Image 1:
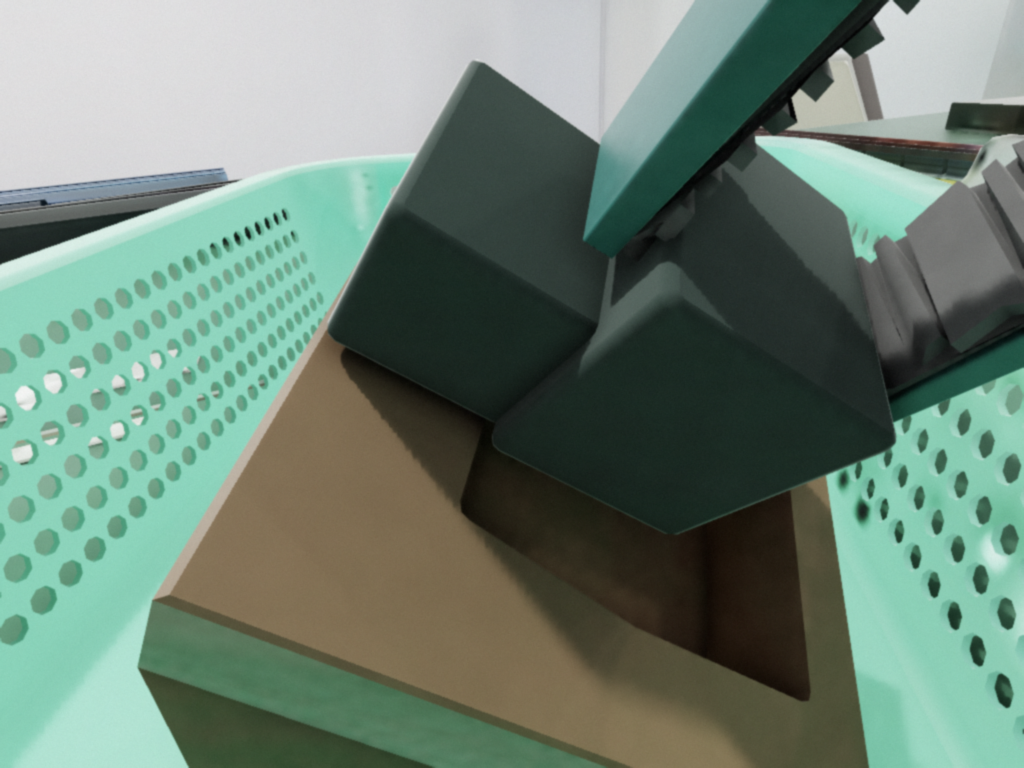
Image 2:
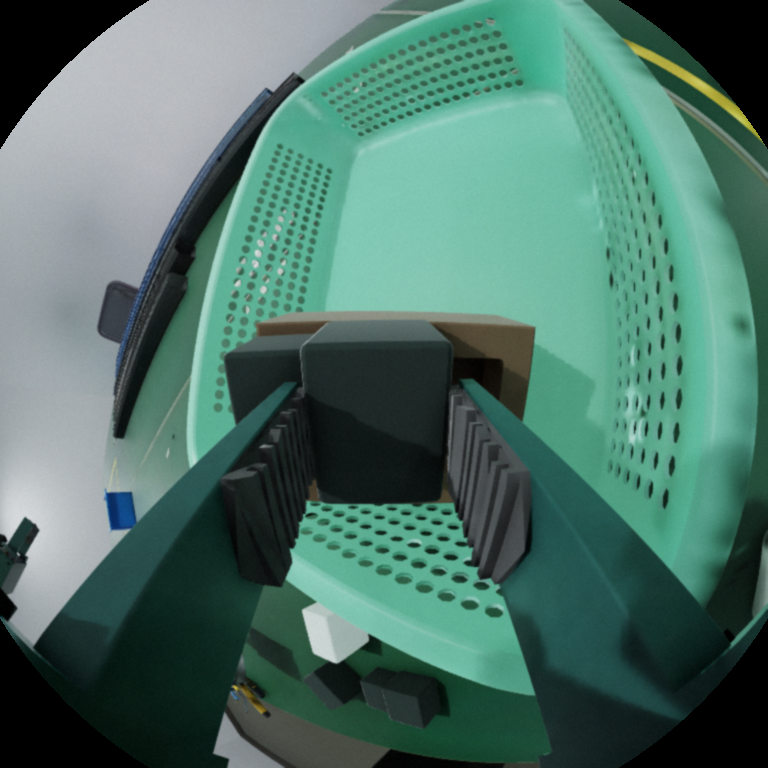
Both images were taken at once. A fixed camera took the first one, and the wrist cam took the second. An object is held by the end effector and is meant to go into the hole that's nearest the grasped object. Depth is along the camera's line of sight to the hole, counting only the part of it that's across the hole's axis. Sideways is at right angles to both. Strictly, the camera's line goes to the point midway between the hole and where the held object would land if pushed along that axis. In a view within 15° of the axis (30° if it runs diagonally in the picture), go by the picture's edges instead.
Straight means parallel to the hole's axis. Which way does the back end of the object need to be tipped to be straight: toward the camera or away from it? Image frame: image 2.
The back end needs to be tipped toward the camera.

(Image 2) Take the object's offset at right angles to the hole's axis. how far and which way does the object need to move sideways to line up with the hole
28.3 mm right

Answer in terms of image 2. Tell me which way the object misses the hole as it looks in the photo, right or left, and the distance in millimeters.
Left, 28.3 millimeters

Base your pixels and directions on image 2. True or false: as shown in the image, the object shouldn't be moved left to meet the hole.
True

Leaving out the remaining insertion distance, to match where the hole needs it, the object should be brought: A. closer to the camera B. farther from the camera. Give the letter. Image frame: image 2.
B
